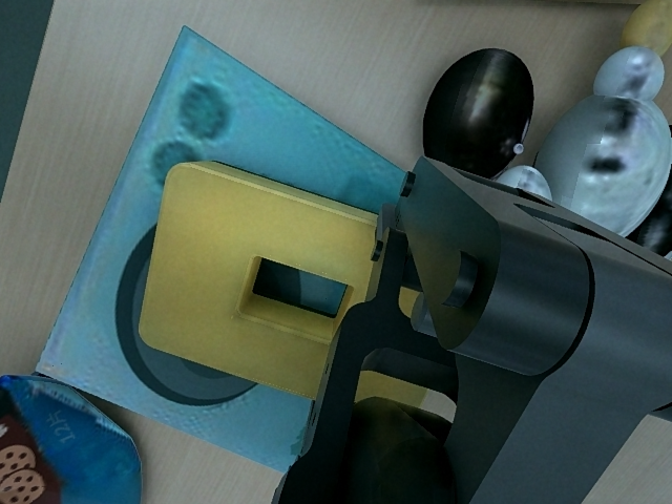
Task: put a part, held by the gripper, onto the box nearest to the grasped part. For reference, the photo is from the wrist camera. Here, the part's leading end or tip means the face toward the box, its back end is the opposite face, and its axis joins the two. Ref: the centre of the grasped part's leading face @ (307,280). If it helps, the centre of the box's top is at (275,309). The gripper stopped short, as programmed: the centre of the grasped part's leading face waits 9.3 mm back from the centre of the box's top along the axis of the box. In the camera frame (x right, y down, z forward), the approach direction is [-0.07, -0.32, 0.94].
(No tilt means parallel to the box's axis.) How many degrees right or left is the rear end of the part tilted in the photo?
6° left.
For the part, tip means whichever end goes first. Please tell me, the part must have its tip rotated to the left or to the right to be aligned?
To the left.
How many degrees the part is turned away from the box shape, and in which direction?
12° counterclockwise
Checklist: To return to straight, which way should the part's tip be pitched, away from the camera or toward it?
The tip should be pitched 2° toward the camera.
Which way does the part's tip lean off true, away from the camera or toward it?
Away
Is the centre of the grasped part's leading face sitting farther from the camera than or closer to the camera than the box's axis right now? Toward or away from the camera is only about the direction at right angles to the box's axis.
closer
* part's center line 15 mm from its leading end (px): (303,295)
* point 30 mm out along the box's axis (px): (269,348)
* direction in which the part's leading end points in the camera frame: [0.03, -0.27, 0.96]
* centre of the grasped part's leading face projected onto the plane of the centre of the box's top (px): (307,272)
